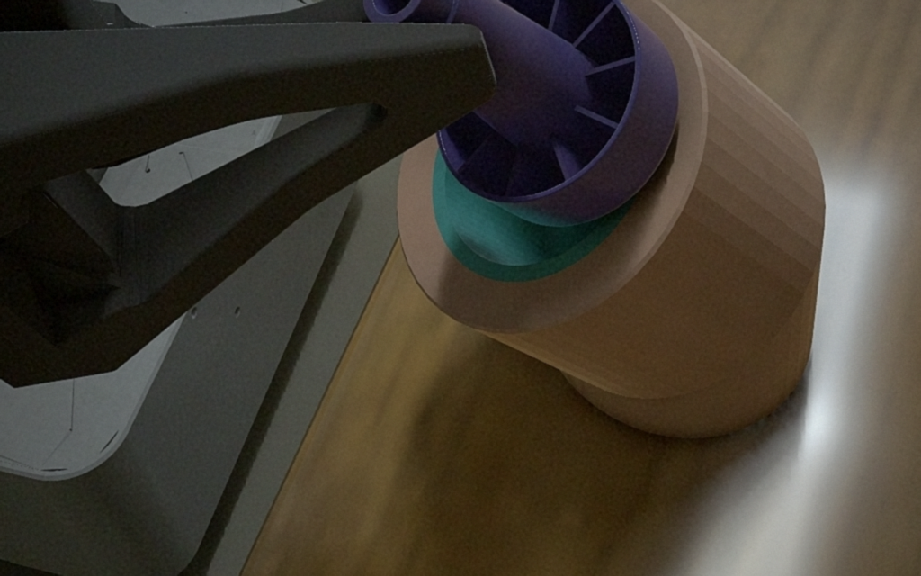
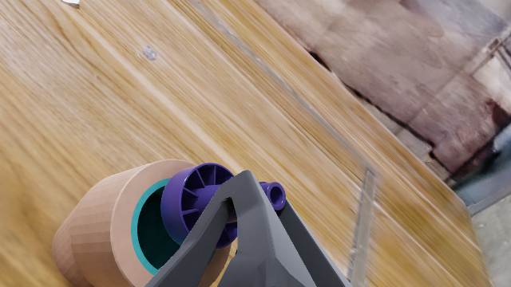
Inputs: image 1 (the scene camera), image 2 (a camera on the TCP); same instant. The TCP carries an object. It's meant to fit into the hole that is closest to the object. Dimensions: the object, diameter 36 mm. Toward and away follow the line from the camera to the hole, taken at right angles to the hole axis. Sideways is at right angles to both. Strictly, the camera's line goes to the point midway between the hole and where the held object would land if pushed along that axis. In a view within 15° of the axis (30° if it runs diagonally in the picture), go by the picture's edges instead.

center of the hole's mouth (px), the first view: (538,152)
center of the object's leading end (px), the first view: (584,124)
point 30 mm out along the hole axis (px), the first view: (422,76)
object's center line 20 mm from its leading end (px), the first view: (516,75)
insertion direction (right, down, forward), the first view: [0.61, 0.30, 0.73]
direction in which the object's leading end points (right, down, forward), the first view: [0.56, 0.27, 0.78]
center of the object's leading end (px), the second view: (191,208)
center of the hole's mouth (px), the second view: (178,228)
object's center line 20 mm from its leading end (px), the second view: (222,204)
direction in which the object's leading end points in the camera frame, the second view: [-0.72, 0.19, 0.67]
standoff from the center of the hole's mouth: 2 mm
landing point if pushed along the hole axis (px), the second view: (189,208)
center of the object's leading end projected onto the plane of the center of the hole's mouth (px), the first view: (591,128)
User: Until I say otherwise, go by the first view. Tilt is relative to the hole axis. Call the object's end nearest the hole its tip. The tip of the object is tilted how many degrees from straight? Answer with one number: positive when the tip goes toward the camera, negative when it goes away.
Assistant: -4°
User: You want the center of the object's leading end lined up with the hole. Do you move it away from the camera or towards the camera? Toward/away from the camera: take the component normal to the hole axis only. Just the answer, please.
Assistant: away
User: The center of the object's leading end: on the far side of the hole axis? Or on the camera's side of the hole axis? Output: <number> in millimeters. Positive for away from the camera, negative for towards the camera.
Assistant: -7
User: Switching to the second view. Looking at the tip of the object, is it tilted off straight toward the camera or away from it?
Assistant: Toward
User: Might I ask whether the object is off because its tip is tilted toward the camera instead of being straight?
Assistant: Yes
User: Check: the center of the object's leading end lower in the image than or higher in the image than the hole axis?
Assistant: higher
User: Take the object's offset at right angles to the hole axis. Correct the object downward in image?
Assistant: Yes
